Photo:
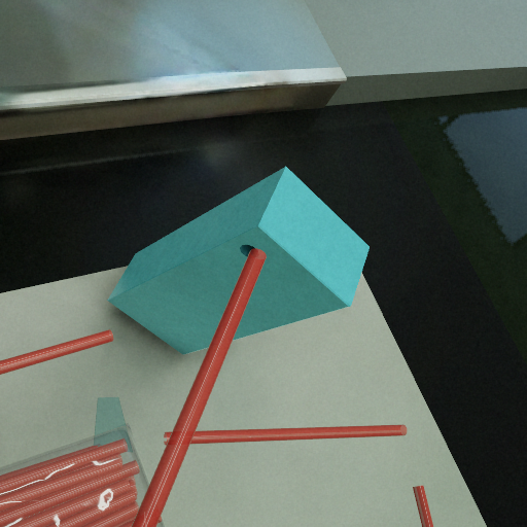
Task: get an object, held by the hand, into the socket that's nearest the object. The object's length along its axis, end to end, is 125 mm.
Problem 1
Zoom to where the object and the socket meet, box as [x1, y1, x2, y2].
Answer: [190, 200, 350, 360]
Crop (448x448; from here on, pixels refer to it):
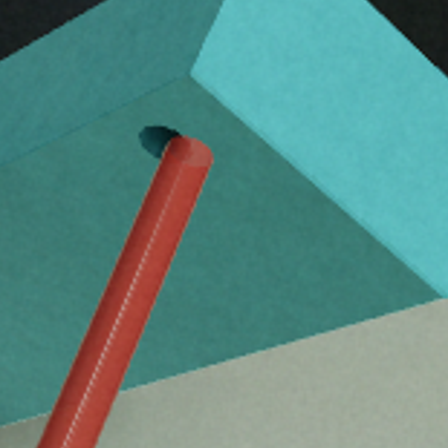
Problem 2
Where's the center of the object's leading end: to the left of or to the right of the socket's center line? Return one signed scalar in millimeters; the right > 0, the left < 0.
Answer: 3.0
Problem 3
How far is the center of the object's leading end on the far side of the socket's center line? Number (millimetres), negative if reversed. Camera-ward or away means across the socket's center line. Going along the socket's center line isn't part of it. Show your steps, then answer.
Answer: Leading end at (190, 151), socket at (165, 144)
Gap along the axis ≈ 6.0 mm
Pushed straight in, it lands at (208, 112)
Its miss has a component of 46.5 px nearer to the camera
Scale that way ≈ 4.96 px/mm
Offset = 46.5 / 4.96 = 9.4 mm
=> -9.4
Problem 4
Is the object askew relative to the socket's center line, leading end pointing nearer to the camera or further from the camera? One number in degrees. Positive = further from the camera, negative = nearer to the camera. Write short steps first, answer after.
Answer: If it were straight, the object would be seen about 55° from end-on
It's seen about 56° from end-on
Its rear end leans 56 - 55 = 1° further from the camera, so its leading end points nearer to the camera
=> -1
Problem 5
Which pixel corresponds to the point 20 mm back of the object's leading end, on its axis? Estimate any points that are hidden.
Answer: (129, 295)
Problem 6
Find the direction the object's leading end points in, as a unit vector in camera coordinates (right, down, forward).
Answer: [0.32, -0.77, 0.55]
